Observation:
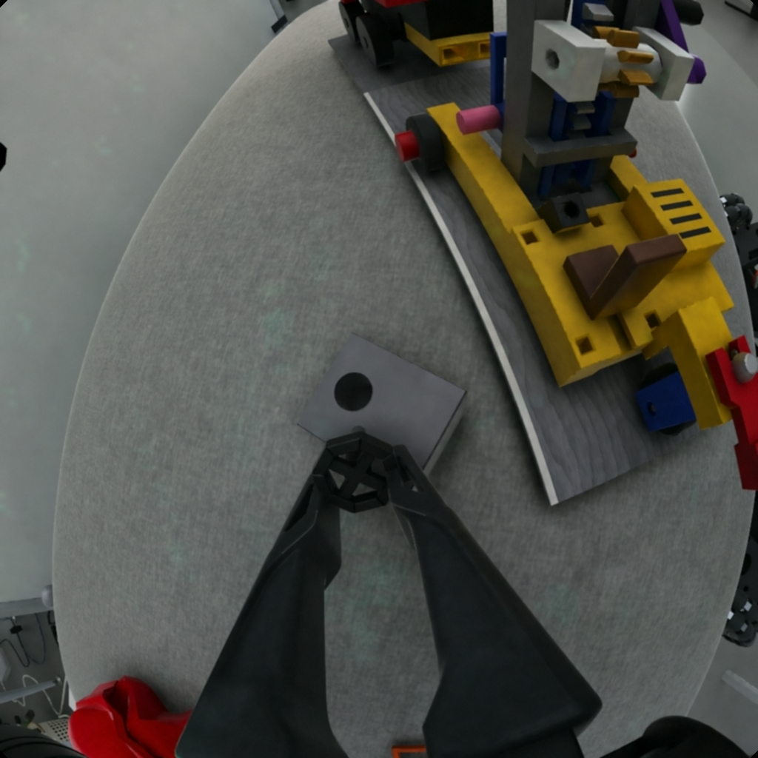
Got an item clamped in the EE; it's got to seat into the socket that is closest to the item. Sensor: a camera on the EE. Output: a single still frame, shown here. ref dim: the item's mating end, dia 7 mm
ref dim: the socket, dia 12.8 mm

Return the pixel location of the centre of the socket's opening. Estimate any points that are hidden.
(353, 391)
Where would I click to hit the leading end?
(358, 429)
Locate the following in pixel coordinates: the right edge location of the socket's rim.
(372, 390)
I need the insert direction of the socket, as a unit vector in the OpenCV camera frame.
[0.21, 0.25, 0.94]
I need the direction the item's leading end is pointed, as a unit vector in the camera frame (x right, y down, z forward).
[-0.04, -0.29, 0.95]
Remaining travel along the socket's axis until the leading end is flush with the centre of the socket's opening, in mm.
3.3 mm
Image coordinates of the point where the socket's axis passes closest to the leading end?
(350, 389)
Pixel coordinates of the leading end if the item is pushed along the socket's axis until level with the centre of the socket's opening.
(361, 430)
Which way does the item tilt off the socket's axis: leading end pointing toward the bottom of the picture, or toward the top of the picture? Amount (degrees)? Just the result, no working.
Up, 32°
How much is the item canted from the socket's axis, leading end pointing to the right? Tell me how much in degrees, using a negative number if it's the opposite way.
-12
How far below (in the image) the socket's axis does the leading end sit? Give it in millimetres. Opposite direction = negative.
12.5
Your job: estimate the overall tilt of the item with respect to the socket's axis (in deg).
35°
